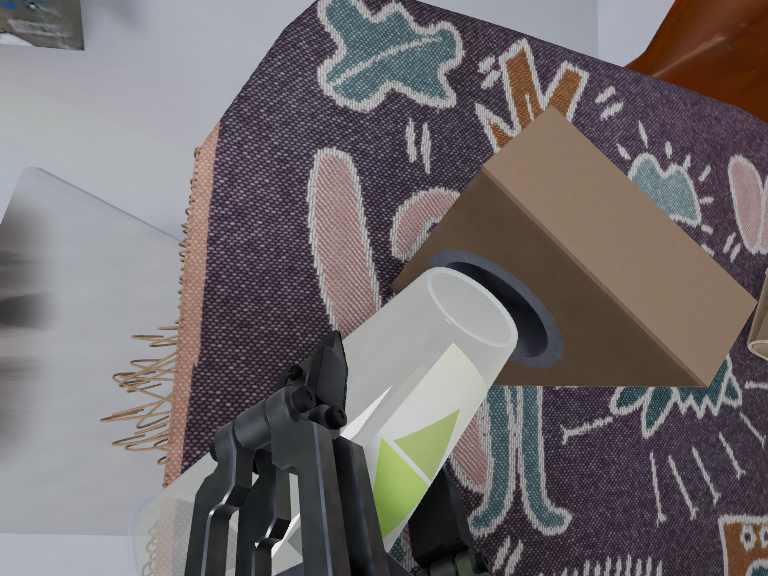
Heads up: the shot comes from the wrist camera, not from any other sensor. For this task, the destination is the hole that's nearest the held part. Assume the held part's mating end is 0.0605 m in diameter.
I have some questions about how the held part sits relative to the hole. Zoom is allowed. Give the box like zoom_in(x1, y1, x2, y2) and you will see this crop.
zoom_in(270, 200, 590, 520)
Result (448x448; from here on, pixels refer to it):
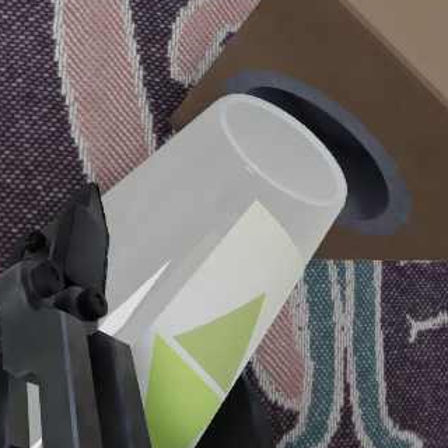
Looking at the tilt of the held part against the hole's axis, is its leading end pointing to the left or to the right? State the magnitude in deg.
3° left
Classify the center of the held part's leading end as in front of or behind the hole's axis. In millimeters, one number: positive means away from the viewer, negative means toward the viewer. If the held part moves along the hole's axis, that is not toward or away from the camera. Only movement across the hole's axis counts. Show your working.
Leading end at (278, 146), hole at (305, 155)
Gap along the axis ≈ 3.3 mm
Pushed straight in, it lands at (284, 140)
Its miss has a component of 2.9 px away from the viewer
Scale that way ≈ 1.28 px/mm
Offset = 2.9 / 1.28 = 2.3 mm
So: 2.3
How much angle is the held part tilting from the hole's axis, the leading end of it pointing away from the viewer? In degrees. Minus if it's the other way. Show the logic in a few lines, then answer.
If it were straight, the held part would be seen about 65° from end-on
It's seen about 65° from end-on
Its rear end leans 65 - 65 = 0°
So: 0
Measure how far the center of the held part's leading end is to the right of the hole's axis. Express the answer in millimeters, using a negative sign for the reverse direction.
-9.0
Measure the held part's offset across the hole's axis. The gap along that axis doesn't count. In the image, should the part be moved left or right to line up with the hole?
Right
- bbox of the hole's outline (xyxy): [237, 86, 389, 220]
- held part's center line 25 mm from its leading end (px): (234, 198)
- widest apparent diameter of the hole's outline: 184 px
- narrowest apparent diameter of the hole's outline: 81 px
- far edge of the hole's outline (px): (281, 179)
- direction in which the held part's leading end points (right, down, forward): [0.66, -0.69, 0.31]
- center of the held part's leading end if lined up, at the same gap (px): (299, 162)
